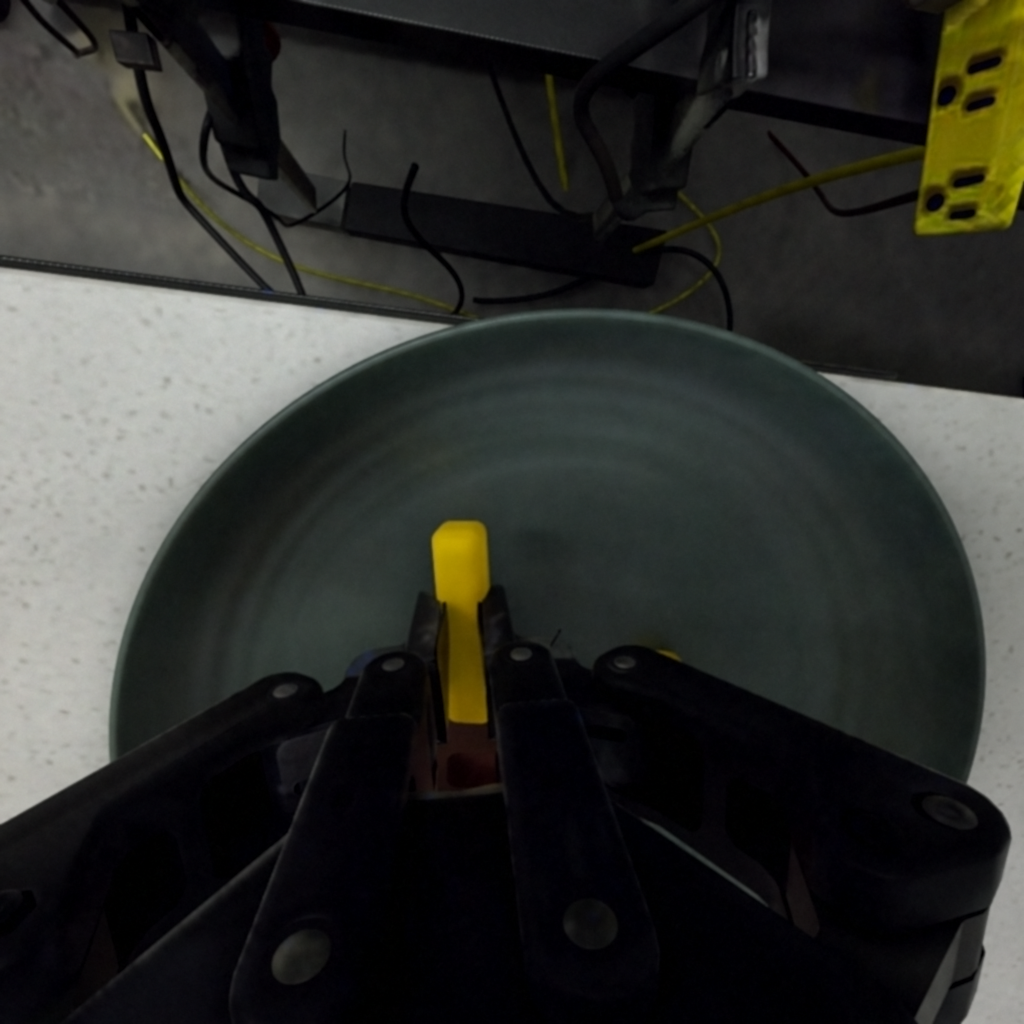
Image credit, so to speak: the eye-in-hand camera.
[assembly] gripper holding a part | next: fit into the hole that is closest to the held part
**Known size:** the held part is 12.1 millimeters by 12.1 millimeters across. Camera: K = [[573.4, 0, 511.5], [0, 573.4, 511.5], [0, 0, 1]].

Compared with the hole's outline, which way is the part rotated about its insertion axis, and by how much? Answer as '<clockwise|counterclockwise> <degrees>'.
clockwise 14
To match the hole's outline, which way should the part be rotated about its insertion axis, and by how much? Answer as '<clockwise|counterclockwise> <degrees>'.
counterclockwise 14
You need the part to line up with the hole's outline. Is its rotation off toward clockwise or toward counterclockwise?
It's off toward clockwise.
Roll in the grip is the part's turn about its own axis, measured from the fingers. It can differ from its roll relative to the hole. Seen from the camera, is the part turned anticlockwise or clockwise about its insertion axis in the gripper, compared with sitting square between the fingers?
Clockwise
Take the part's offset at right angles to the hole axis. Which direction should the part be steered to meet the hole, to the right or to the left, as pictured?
It should be steered to the right.
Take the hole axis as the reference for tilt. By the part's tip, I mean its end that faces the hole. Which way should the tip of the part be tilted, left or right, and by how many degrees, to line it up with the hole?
Left, 6 degrees
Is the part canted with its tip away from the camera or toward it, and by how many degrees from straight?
Tip away from the camera, 2°
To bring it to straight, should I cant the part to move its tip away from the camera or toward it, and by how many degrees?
Tip toward the camera, 2°
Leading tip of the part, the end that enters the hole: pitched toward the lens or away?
Away
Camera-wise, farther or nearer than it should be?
Farther
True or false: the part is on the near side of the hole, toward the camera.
False
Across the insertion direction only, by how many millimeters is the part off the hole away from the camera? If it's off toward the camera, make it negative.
+5.3 mm
